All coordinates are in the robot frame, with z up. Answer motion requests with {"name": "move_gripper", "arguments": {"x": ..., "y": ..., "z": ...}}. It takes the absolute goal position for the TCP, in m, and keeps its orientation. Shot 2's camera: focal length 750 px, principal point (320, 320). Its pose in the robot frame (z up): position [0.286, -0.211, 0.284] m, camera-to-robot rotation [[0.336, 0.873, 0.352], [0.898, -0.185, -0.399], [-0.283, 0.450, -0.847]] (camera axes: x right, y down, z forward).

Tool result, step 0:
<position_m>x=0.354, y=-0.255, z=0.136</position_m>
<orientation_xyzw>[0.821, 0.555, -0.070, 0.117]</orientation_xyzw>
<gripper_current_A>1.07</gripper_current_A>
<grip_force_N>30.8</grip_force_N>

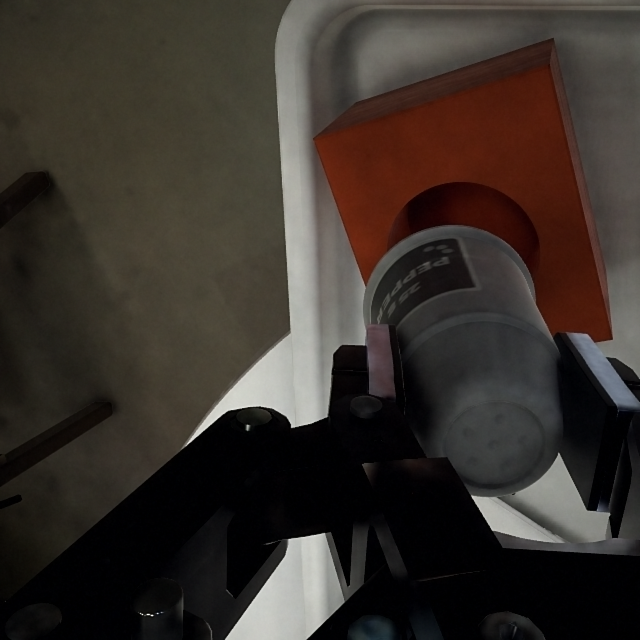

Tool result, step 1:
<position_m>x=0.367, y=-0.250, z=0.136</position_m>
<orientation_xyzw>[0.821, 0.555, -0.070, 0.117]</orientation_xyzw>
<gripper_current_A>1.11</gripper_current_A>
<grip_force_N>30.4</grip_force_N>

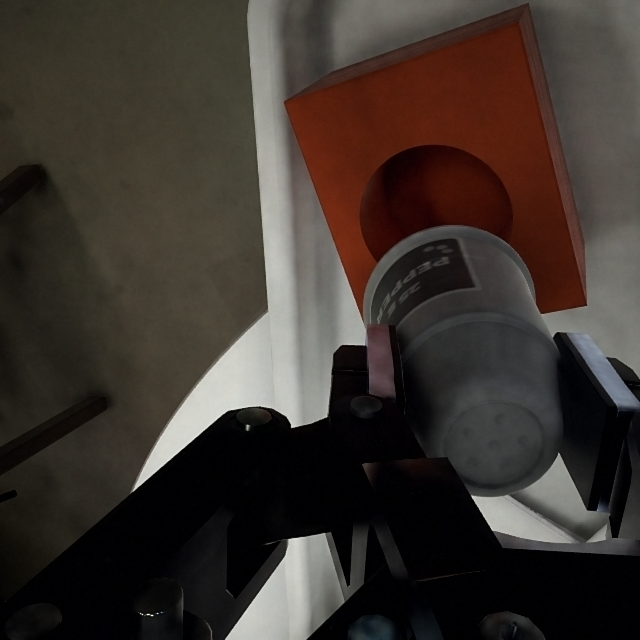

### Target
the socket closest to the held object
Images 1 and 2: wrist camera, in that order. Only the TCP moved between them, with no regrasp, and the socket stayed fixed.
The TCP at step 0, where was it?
x=0.354, y=-0.255, z=0.136
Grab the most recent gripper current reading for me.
1.11 A
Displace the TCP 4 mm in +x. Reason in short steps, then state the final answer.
Now at x=0.367, y=-0.250, z=0.136
Move by x=0.004, y=0.000, z=0.000
x: 0.367 + 0.004 = 0.371
y: -0.250 + 0.000 = -0.250
z: 0.136 + 0.000 = 0.136
Answer: {"name": "move_gripper", "arguments": {"x": 0.371, "y": -0.250, "z": 0.136}}
